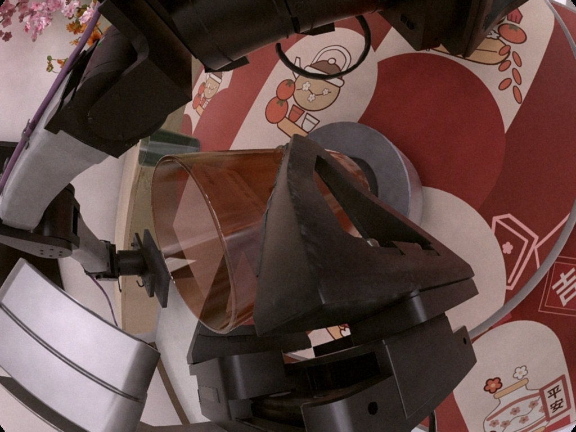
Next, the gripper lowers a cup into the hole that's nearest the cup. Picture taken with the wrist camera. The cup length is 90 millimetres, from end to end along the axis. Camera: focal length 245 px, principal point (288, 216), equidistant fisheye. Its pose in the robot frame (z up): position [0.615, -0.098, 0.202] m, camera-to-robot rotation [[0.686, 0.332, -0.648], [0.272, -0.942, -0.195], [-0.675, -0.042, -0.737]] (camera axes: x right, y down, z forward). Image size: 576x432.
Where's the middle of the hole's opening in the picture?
(330, 198)
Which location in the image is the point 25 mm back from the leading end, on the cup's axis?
(296, 209)
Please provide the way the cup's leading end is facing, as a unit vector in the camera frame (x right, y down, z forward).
[0.68, -0.24, 0.70]
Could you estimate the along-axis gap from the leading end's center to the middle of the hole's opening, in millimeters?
13
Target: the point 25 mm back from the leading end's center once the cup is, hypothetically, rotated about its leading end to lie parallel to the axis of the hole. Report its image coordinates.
(296, 196)
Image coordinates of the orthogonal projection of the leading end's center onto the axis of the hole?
(319, 196)
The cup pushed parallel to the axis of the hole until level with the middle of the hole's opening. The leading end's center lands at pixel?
(334, 202)
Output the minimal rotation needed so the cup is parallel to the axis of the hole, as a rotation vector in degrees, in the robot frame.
[-16, -4, 0]
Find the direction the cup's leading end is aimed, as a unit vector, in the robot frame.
[-0.07, 0.27, -0.96]
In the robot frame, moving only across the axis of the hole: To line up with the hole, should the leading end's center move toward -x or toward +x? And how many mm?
4 mm -x
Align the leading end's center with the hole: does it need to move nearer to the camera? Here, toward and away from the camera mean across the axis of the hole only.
no
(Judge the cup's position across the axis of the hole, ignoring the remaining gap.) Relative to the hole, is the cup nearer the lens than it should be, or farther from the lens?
Nearer
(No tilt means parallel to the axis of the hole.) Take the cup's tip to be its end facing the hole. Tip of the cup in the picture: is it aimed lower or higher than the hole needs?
higher
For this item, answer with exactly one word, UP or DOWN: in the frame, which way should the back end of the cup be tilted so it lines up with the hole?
UP
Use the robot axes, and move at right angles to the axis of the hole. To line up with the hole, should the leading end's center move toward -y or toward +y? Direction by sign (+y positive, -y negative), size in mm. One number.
1
